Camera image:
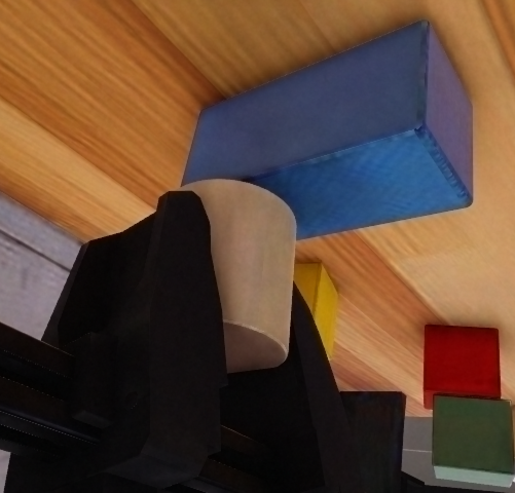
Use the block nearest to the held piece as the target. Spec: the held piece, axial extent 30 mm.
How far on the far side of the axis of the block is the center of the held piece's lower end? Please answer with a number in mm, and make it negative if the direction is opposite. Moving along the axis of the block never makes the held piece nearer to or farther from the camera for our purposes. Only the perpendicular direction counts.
-2

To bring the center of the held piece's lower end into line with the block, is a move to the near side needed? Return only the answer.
no

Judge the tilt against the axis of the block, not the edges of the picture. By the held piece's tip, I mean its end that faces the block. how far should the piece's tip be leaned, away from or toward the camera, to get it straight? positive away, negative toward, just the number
-5°

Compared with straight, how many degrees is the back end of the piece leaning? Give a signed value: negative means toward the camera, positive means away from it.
-5°

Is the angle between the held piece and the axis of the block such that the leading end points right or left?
left

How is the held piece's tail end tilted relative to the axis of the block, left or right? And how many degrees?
4° right

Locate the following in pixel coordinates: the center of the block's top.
(314, 204)

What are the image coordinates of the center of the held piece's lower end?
(229, 220)

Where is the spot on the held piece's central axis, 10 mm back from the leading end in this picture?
(223, 259)

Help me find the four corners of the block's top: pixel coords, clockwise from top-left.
(174, 199), (422, 127), (475, 209), (244, 253)

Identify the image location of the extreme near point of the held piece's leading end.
(231, 177)

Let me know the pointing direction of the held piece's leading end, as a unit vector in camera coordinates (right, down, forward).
[0.12, -0.84, 0.53]

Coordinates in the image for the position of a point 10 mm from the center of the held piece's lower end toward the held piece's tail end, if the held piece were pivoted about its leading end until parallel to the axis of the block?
(220, 261)

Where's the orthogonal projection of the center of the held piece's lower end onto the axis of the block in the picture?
(309, 238)

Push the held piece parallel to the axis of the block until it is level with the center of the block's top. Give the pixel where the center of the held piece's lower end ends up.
(236, 185)

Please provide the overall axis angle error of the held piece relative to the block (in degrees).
6
